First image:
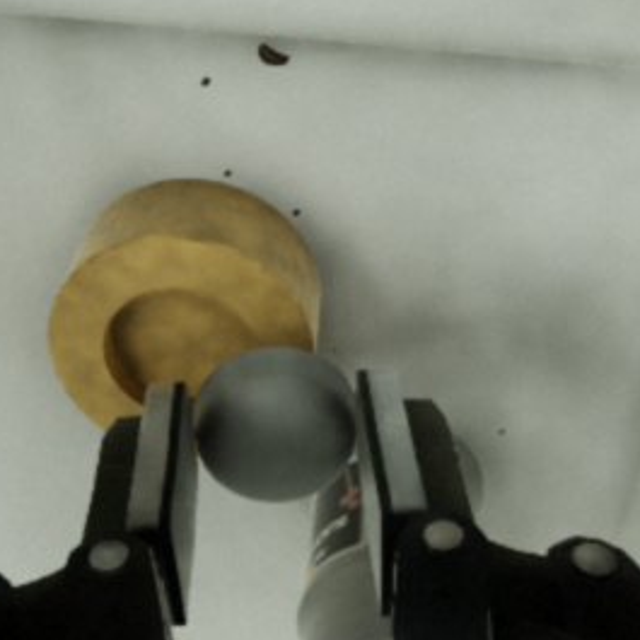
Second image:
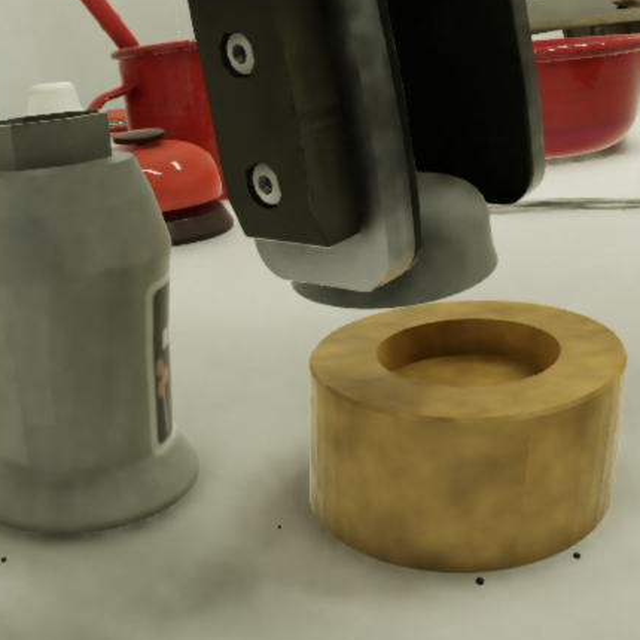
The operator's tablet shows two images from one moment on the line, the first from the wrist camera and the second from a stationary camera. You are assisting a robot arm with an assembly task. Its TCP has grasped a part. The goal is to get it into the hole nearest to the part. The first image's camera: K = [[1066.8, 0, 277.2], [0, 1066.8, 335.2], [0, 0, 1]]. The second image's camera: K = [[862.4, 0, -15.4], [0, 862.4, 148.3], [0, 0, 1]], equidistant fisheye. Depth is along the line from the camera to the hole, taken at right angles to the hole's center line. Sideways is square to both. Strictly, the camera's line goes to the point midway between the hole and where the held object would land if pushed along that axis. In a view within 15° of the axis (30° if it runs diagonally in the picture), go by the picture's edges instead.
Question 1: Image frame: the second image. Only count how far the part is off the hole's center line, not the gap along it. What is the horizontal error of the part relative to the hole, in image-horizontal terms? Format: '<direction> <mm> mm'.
left 11.5 mm
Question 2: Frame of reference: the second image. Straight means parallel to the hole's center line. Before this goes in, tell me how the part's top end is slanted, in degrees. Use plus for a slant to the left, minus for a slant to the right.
+3°
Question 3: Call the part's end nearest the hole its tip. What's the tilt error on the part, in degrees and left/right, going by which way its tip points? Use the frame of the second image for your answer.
3° right
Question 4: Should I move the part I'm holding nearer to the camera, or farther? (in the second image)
I should move it farther.
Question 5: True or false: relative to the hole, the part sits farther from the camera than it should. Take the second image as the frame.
False
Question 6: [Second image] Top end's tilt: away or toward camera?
toward
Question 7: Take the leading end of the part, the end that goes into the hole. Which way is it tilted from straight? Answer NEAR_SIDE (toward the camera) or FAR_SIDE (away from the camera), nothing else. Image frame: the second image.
FAR_SIDE
